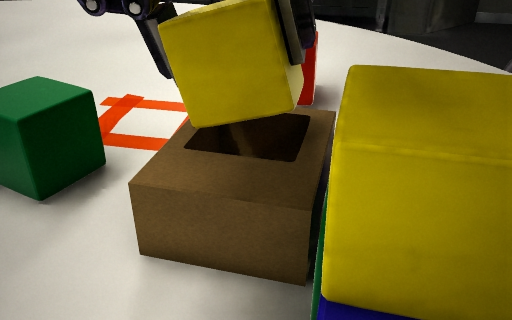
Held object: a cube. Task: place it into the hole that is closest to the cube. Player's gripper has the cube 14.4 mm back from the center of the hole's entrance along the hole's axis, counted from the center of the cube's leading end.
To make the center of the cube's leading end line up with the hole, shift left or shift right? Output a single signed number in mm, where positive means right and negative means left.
-0.4
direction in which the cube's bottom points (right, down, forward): [0.25, 0.89, 0.39]
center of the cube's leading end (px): [252, 104]

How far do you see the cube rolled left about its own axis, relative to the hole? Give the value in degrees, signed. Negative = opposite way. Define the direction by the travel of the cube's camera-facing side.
-4
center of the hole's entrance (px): [251, 130]

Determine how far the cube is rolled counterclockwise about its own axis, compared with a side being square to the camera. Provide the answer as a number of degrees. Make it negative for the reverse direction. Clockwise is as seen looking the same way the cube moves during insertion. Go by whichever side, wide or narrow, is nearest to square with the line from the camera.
-16

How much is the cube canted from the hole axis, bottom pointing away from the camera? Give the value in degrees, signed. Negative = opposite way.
-6
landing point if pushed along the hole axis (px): [252, 130]

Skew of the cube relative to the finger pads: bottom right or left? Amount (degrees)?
0°
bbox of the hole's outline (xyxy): [182, 105, 312, 163]

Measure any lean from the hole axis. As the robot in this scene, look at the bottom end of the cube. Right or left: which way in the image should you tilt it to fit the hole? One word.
left

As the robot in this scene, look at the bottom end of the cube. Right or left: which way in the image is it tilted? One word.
right
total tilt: 16°
